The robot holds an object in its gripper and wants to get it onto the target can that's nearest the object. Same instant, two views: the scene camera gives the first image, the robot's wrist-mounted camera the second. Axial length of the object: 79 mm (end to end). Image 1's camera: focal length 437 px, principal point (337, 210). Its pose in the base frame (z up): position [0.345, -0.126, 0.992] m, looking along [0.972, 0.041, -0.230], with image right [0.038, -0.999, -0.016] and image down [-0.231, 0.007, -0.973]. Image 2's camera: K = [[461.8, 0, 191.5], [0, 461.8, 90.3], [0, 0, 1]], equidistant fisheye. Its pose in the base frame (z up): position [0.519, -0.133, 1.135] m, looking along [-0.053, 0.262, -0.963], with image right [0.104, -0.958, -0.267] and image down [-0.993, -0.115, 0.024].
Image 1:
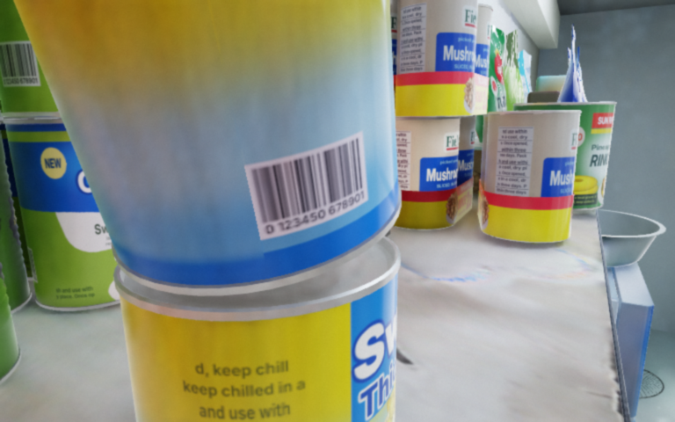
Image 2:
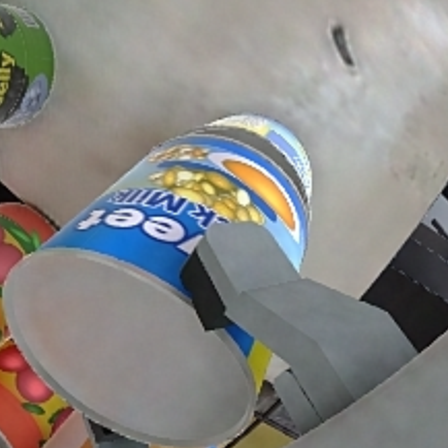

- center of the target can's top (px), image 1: (264, 250)
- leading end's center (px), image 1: (262, 208)
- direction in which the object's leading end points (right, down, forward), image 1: [0.11, 0.88, 0.46]
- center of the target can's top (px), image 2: (219, 215)
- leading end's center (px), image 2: (213, 223)
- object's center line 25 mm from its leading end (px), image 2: (189, 259)
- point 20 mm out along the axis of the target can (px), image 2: (208, 229)
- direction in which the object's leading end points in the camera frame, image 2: [0.36, -0.26, 0.89]
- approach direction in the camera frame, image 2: [0.27, -0.02, 0.96]
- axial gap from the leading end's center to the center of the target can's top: 11.9 mm
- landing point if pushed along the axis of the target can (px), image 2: (219, 214)
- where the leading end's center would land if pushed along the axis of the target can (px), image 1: (264, 250)
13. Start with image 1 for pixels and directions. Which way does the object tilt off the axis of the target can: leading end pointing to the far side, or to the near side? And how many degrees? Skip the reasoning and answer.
far side, 13°
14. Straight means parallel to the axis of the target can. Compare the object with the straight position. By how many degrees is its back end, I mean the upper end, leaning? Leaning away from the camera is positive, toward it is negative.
-13°
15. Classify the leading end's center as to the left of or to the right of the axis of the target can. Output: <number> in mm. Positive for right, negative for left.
0.1
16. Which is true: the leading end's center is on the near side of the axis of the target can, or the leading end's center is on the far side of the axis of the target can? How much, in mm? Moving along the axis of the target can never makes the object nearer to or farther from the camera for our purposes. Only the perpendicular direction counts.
0.0 mm
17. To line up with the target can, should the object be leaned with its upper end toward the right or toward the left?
Its upper end should be leaned toward the right.
